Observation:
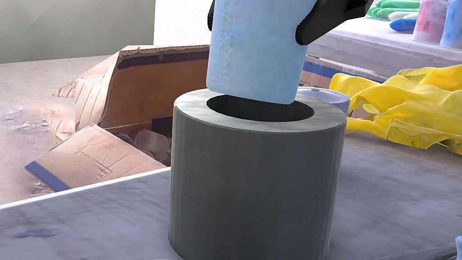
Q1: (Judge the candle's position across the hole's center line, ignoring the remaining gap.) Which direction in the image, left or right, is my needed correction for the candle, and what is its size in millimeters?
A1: Right, 4 mm
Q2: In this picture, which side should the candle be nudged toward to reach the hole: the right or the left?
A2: It should be nudged toward the right.
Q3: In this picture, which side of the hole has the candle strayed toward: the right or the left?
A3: It has strayed toward the left.
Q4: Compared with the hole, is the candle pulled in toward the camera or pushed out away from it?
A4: Pulled in
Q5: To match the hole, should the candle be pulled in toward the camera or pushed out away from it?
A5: Pushed out
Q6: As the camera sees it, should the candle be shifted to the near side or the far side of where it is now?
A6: the far side
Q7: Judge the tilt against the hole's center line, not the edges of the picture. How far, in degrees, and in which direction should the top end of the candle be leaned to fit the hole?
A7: 5° to the left
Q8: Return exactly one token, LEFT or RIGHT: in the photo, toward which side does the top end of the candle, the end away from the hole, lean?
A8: RIGHT
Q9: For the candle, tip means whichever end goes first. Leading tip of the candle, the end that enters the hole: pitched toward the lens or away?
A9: Toward the lens
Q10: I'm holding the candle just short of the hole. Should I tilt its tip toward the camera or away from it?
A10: Away from the camera.
